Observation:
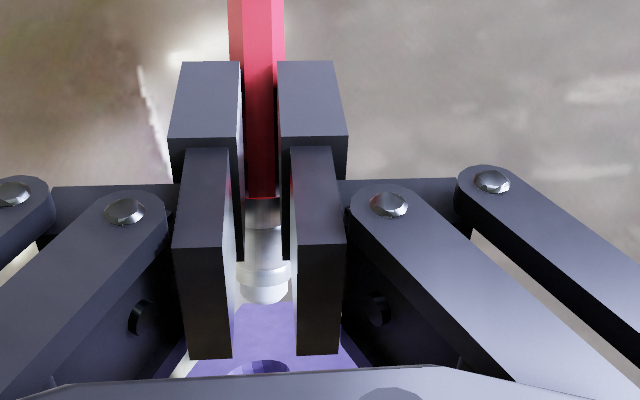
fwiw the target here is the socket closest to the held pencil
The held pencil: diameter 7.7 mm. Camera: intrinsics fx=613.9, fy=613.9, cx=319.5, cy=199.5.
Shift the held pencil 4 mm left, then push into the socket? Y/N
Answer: No. Swing the held pencil's back end 9 degrees left and 2 degrees away from the camera, pivoting on its leading end. Then make that move, and slide it straight in.

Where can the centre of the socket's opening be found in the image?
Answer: (255, 378)

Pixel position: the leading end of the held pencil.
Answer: (264, 296)

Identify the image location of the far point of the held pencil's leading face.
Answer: (261, 287)

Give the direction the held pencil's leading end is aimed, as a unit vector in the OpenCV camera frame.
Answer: [0.00, 0.96, 0.28]

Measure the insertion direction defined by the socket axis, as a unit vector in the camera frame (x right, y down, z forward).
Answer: [0.16, 0.95, 0.27]

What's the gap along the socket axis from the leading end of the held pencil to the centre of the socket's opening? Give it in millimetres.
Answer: 12 mm

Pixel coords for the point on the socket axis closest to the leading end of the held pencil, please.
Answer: (238, 302)
